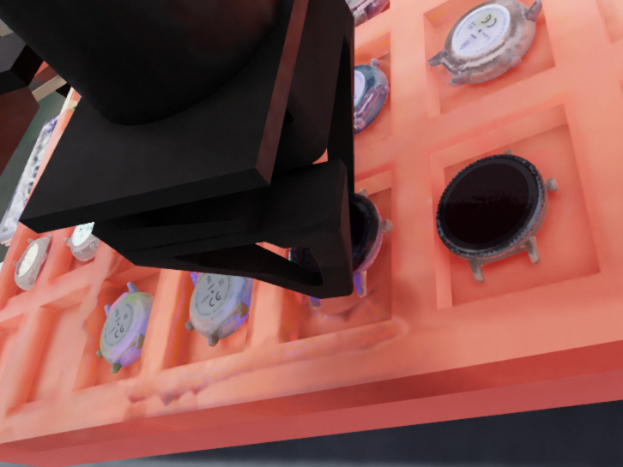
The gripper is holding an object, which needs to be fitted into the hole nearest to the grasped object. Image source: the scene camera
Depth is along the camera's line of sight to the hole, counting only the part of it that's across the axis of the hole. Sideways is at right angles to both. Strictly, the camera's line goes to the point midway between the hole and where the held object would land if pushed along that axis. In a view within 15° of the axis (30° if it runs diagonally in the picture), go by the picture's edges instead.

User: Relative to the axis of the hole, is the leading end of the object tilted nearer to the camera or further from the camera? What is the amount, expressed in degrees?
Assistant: 1° further
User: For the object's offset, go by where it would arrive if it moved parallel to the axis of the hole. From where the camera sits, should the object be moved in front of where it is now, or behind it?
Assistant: behind
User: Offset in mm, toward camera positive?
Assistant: 5.6 mm
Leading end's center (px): (344, 249)
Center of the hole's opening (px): (336, 255)
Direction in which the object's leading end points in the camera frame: [0.52, 0.50, 0.69]
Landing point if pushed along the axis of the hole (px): (349, 252)
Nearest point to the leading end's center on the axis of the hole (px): (331, 252)
